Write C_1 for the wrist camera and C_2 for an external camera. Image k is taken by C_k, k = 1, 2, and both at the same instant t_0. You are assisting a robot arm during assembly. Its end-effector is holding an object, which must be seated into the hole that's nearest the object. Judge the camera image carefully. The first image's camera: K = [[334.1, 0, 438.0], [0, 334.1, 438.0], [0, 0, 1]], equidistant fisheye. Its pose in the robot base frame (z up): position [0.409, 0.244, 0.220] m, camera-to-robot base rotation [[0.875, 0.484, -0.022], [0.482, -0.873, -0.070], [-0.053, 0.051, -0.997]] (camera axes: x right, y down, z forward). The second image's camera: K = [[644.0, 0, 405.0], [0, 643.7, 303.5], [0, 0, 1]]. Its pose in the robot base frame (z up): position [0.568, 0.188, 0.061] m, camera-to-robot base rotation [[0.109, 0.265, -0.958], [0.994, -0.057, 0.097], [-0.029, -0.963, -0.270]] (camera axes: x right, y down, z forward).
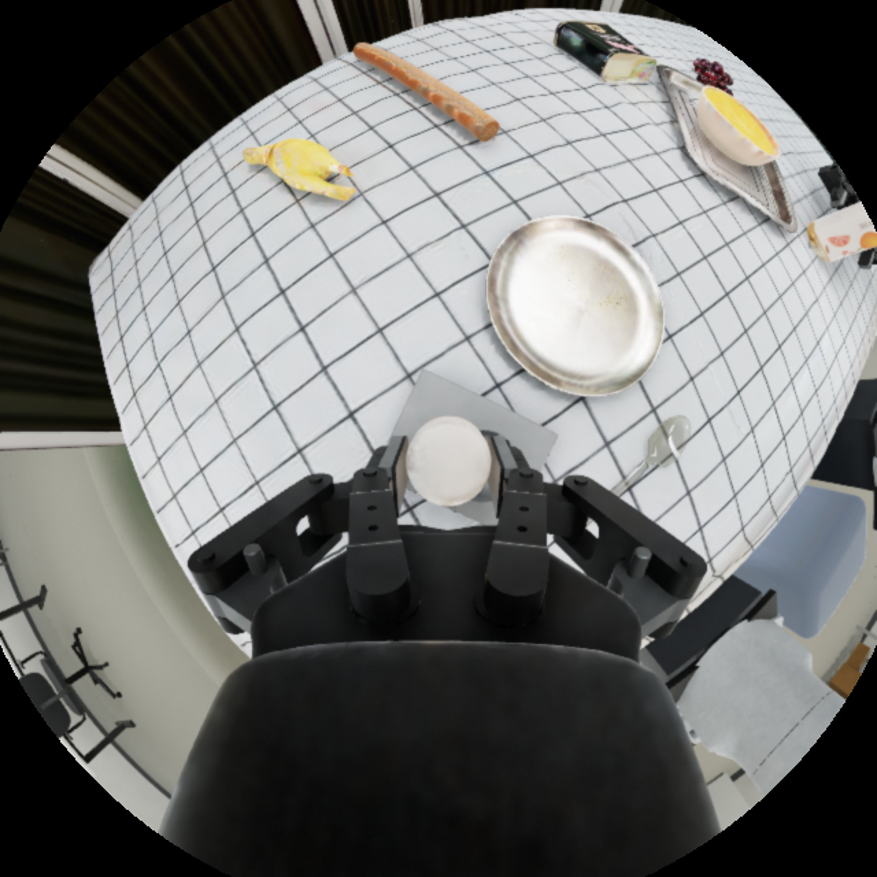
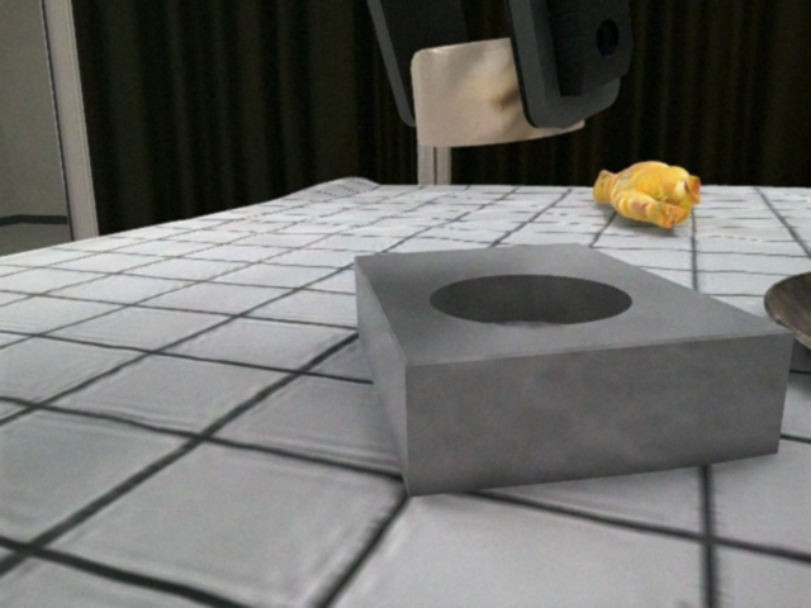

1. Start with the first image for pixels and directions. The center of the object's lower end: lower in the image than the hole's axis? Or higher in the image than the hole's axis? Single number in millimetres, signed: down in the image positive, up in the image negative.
-10
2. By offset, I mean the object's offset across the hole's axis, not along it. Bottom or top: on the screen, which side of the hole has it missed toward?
top
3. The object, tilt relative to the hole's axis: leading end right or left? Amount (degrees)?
left, 1°
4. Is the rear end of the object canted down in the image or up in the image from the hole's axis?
down
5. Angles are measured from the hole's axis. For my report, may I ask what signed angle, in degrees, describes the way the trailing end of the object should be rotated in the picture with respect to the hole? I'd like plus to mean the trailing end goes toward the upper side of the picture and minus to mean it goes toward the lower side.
+7°
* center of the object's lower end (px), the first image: (448,455)
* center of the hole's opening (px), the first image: (483,466)
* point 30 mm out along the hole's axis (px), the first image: (488,474)
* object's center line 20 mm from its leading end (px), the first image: (448,466)
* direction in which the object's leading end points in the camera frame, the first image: [0.03, -0.17, 0.98]
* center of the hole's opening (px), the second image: (528,296)
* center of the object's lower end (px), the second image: (499,132)
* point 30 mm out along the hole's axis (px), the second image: (531,154)
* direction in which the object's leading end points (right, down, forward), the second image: [0.12, 0.93, 0.35]
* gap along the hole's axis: 34 mm
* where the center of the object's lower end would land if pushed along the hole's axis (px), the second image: (498,274)
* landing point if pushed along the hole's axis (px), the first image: (449,449)
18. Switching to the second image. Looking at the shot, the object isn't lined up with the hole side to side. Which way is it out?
Left
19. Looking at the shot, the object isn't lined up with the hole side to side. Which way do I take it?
Right
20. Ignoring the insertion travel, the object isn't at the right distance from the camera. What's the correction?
Bring it closer to the camera.
